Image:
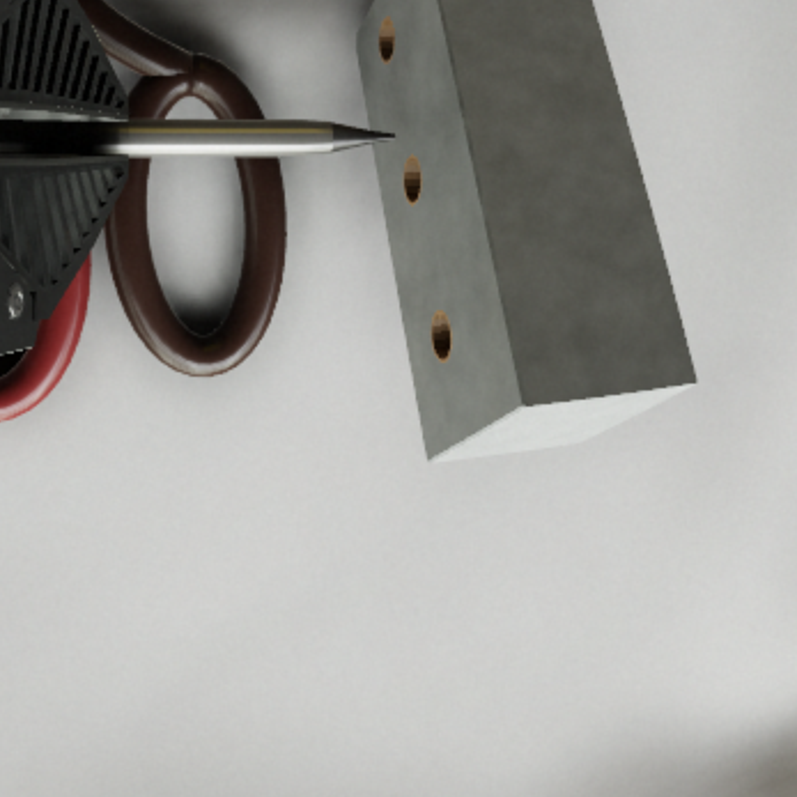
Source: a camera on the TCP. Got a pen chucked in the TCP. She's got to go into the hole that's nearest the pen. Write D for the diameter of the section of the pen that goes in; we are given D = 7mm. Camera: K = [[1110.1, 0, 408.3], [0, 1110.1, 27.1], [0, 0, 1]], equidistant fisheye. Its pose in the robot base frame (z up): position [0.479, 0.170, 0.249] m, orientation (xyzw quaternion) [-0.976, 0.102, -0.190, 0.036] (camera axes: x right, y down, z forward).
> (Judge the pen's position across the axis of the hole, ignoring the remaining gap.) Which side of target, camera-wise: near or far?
Far.

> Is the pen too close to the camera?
No.

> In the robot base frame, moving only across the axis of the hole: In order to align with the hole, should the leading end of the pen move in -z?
No

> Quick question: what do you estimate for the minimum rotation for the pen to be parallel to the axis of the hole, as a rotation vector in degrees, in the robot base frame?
[1, 3, -1]

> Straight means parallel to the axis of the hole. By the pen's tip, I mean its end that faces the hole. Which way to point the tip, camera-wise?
Away from the camera.

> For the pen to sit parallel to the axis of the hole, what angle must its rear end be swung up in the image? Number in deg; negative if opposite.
1

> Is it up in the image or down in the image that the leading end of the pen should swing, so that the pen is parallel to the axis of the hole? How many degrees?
1° down

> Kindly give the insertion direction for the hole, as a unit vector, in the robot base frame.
[0.98, -0.22, 0.00]

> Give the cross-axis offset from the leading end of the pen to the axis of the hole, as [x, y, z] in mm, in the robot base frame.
[-1.9, -8.6, 4.4]
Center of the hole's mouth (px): (412, 180)
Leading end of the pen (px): (395, 136)
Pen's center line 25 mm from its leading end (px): (275, 137)
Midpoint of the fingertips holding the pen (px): (61, 137)
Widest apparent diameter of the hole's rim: 45 px
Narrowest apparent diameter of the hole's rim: 16 px
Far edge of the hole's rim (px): (404, 179)
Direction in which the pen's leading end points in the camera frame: [0.95, 0.02, 0.31]
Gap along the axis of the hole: 1.8 mm
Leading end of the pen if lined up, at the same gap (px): (403, 180)
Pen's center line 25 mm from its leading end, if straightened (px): (276, 136)
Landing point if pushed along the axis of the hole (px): (404, 136)
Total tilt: 3°
